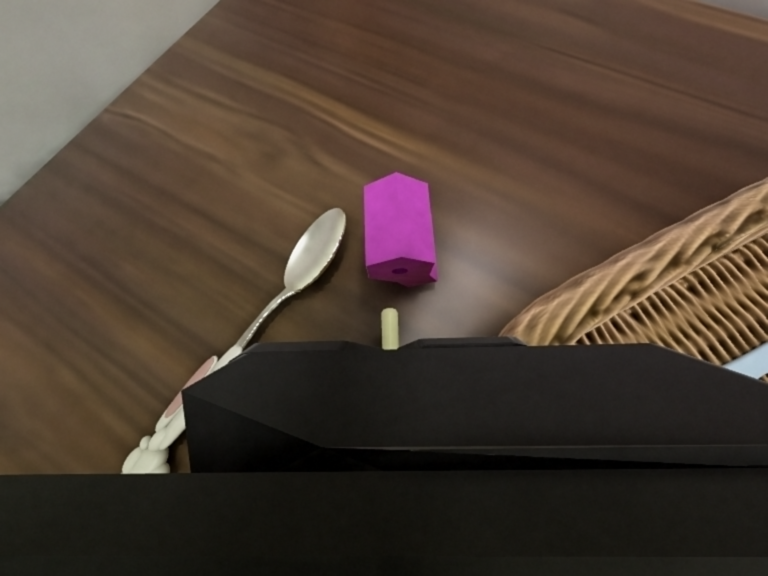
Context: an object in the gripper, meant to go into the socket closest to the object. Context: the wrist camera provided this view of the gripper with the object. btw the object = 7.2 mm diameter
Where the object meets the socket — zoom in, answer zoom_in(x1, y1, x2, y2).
zoom_in(310, 250, 430, 370)
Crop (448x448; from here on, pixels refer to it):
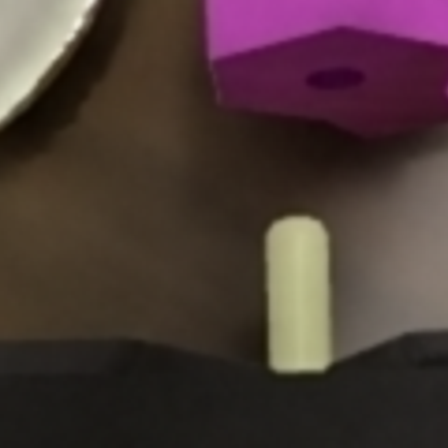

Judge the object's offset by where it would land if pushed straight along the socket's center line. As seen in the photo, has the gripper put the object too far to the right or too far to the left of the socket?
It has put it too far to the left.

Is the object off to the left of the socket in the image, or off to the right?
It's off to the left.

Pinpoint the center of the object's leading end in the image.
(296, 218)

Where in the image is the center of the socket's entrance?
(335, 79)

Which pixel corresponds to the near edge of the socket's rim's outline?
(335, 68)

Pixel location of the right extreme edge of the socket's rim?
(366, 77)

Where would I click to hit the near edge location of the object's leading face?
(295, 215)

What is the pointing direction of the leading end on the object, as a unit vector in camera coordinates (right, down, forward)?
[-0.02, -0.98, 0.19]

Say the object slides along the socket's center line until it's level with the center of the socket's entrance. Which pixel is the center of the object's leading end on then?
(290, 77)
